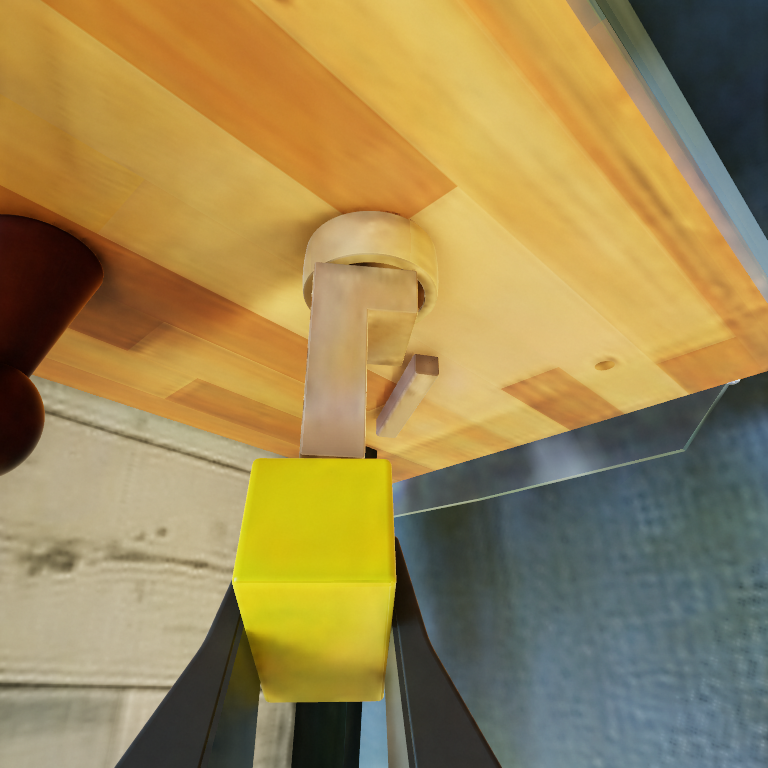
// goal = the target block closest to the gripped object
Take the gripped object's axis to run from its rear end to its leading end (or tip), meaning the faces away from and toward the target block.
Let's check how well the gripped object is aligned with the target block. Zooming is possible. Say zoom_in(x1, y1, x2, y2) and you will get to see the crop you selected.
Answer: zoom_in(180, 410, 470, 700)
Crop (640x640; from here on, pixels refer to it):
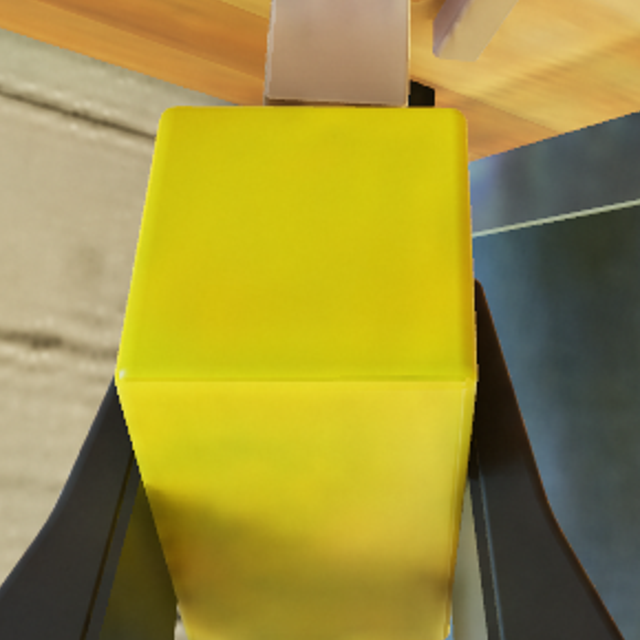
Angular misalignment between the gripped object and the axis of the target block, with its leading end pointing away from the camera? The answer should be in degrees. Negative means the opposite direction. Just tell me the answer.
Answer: 19
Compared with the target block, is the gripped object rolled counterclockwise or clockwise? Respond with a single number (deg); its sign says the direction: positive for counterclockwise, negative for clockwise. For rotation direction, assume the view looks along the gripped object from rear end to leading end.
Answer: 4
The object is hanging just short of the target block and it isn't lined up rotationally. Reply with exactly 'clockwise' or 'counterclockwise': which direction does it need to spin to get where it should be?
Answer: clockwise
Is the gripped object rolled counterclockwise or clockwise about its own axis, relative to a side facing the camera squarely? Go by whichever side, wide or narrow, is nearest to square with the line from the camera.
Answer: Counterclockwise
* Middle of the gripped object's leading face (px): x=323, y=274
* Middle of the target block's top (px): x=332, y=149
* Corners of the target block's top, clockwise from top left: x=263, y=100, x=410, y=107, x=389, y=191, x=265, y=185
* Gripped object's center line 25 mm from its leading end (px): x=310, y=501
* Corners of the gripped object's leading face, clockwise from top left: x=159, y=100, x=467, y=102, x=444, y=404, x=213, y=405
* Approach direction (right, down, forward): [0.01, -0.88, 0.47]
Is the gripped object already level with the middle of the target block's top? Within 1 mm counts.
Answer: No
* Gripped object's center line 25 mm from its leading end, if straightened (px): x=309, y=522
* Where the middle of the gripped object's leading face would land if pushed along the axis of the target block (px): x=329, y=150
